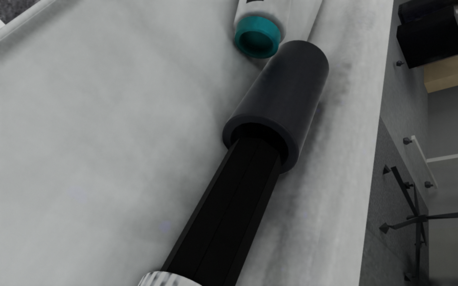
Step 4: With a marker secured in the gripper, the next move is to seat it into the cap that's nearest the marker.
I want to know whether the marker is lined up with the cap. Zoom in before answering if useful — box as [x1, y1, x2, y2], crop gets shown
[110, 46, 350, 286]
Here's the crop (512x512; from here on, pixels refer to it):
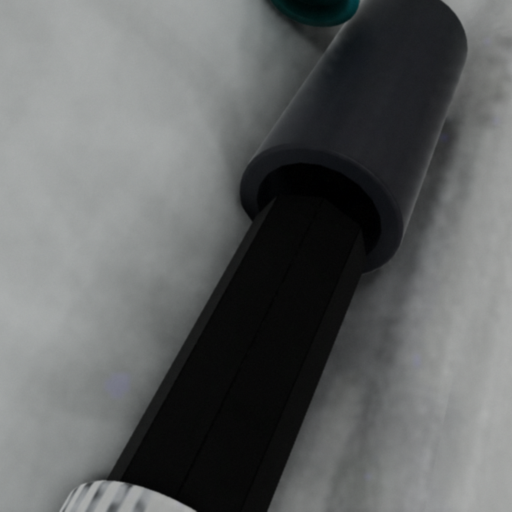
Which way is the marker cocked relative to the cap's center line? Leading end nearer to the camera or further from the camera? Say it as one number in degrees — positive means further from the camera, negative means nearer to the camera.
0
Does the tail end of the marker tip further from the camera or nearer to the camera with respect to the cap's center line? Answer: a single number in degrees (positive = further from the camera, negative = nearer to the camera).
0
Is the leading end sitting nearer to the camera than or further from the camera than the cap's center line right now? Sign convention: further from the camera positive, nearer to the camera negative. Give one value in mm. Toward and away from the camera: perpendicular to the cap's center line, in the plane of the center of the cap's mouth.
+1.6
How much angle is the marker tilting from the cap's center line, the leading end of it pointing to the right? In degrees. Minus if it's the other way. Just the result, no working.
-1
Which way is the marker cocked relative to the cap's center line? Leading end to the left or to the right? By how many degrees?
Left, 1°
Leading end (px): x=310, y=238
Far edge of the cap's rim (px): x=299, y=252
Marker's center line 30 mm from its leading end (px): x=205, y=457
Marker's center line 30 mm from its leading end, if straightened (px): x=200, y=456
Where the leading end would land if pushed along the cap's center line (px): x=318, y=223
